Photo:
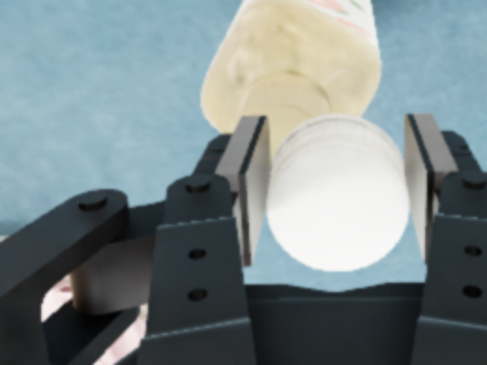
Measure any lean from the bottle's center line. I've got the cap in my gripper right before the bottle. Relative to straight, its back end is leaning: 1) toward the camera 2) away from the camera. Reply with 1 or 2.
1
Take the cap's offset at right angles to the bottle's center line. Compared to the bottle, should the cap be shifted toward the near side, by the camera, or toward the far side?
Toward the far side, 1.8 mm.
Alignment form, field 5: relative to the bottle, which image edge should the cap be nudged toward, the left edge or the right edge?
Left edge
